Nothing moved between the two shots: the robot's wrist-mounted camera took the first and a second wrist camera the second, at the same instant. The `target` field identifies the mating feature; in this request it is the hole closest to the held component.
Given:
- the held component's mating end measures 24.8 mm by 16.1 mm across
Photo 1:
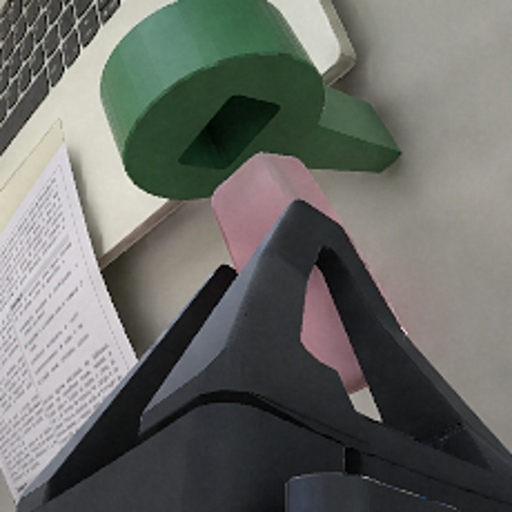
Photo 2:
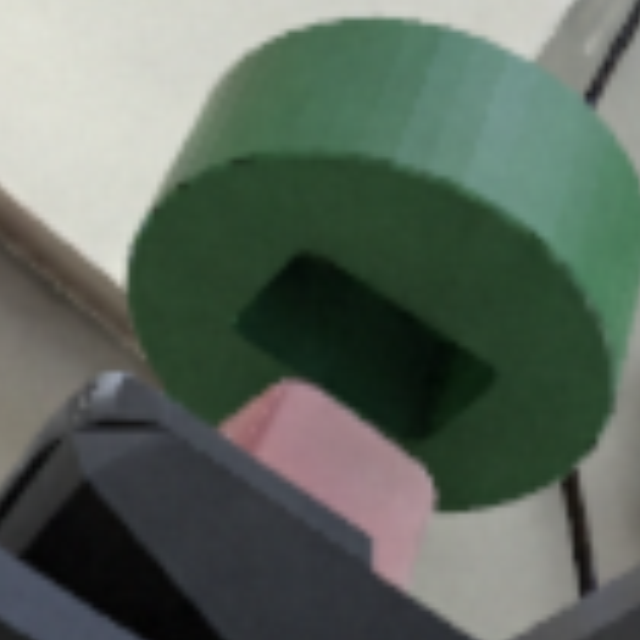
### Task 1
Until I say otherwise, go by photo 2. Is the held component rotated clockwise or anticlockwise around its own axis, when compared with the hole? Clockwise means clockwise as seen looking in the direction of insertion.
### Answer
Clockwise
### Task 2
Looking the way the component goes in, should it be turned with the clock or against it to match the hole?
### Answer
Against it
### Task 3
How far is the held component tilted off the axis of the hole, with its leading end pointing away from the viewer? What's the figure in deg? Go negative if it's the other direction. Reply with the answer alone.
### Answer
-3
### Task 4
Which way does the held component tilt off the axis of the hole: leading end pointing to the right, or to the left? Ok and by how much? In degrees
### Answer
Right, 4°
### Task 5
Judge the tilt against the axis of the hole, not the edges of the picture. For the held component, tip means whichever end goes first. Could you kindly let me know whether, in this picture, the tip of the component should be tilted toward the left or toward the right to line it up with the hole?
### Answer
The tip should be tilted toward the left.
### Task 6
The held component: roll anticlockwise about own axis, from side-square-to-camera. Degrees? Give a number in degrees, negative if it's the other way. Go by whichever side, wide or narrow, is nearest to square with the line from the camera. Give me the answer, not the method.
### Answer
-19
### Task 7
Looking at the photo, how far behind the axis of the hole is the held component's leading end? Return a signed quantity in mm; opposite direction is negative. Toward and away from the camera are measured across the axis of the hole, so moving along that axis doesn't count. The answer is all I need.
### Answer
0.5
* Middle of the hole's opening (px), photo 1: [228, 134]
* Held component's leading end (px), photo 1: [251, 173]
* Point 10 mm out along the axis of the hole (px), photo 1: [243, 163]
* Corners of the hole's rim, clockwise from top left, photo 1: [232, 93], [284, 105], [225, 170], [174, 163]
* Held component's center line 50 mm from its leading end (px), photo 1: [342, 346]
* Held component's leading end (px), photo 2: [332, 444]
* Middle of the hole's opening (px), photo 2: [363, 351]
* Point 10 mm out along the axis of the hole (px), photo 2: [340, 414]
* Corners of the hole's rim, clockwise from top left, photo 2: [304, 244], [506, 375], [418, 448], [225, 327]
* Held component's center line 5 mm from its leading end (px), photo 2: [317, 478]
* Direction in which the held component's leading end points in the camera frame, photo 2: [0.30, -0.74, 0.60]
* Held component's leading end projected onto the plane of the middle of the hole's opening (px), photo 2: [365, 354]
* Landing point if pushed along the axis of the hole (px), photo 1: [231, 133]
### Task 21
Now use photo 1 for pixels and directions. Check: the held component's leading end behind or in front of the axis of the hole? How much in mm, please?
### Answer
0.0 mm
